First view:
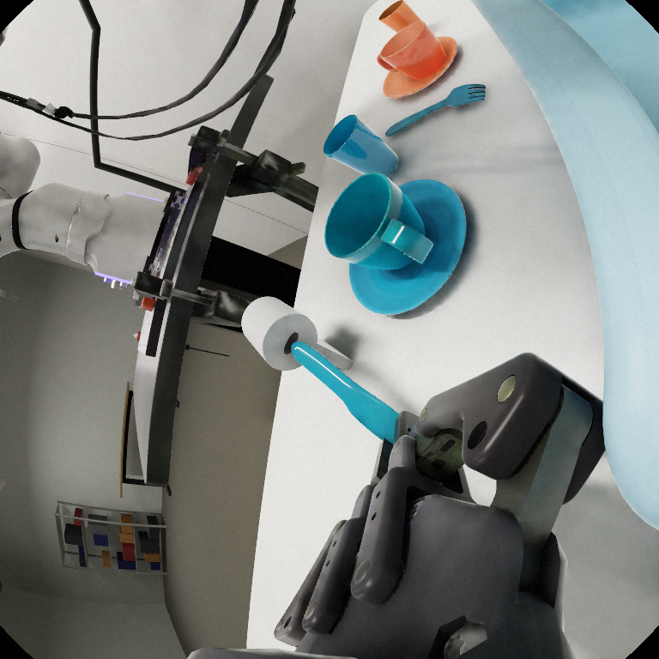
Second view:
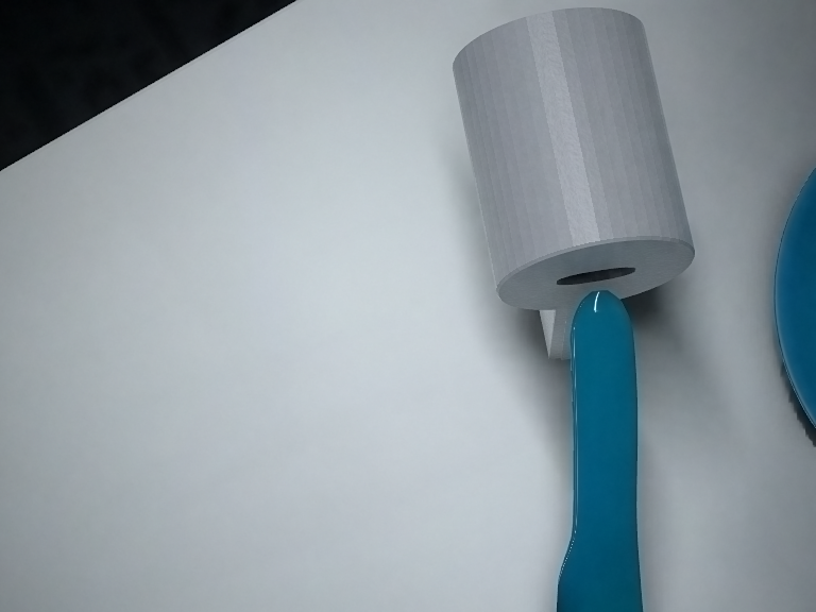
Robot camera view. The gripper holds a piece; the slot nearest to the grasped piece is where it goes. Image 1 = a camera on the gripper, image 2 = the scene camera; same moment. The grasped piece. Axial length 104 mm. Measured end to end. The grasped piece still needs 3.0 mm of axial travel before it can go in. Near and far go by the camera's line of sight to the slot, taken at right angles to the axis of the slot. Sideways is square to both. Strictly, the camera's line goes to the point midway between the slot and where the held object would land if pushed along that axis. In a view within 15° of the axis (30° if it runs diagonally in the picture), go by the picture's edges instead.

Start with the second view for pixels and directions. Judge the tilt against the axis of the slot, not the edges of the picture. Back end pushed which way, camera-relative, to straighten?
Toward the camera.
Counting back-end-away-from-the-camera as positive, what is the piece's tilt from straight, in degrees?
24 degrees
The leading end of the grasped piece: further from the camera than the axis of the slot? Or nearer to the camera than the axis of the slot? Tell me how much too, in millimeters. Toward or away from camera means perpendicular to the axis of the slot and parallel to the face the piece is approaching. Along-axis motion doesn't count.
Nearer, 0.3 mm
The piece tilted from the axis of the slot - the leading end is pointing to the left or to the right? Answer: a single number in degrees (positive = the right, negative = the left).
11
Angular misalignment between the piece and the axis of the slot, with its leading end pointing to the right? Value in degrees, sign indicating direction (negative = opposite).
11
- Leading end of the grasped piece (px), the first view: (293, 344)
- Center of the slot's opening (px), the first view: (291, 343)
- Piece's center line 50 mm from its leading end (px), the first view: (356, 396)
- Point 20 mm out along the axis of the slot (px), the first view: (306, 356)
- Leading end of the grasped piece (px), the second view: (600, 291)
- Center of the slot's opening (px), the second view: (596, 276)
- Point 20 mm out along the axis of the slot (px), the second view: (617, 379)
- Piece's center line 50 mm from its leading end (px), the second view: (605, 558)
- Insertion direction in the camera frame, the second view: [-0.17, -0.94, 0.30]
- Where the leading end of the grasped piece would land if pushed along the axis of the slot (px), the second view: (597, 275)
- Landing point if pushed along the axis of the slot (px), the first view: (290, 342)
